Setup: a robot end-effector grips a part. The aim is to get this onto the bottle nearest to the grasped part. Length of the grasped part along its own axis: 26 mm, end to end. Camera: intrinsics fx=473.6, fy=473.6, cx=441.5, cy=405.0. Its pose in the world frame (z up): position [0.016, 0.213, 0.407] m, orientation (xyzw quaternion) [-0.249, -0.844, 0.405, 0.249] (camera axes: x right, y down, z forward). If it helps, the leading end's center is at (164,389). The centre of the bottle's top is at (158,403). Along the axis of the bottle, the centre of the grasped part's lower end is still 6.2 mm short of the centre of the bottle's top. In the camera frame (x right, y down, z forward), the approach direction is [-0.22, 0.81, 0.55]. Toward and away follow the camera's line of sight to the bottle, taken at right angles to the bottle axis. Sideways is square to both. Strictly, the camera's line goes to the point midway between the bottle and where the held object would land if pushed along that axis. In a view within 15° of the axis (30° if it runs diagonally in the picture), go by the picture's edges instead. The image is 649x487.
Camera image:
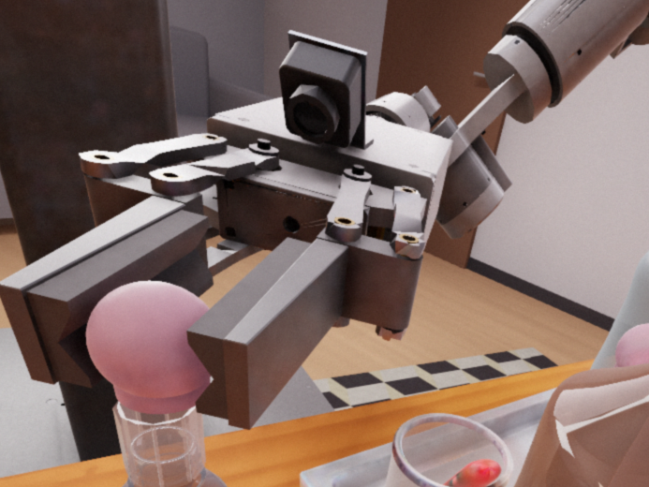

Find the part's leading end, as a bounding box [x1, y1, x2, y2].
[115, 366, 210, 415]
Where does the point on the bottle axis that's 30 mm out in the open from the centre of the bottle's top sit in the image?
(142,287)
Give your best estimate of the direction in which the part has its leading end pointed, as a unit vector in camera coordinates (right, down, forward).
[-0.23, 0.79, 0.57]
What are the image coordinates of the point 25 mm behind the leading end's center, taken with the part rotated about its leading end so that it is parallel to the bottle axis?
(152,288)
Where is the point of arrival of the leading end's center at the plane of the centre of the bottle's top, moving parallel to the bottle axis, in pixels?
(167,410)
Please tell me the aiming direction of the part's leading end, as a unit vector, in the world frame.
[-0.01, -0.02, -1.00]
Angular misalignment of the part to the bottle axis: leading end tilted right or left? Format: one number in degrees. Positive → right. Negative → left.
0
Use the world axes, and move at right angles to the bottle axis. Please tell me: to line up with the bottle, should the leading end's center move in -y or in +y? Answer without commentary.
-y
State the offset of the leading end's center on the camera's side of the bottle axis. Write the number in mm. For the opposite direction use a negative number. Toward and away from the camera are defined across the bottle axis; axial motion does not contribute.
3
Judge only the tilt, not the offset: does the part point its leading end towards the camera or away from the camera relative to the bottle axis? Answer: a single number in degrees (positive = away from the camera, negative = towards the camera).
1
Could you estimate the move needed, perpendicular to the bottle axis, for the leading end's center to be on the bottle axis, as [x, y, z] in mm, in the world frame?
[1.2, -3.3, 0.0]
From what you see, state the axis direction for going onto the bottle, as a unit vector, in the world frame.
[0.00, 0.00, -1.00]
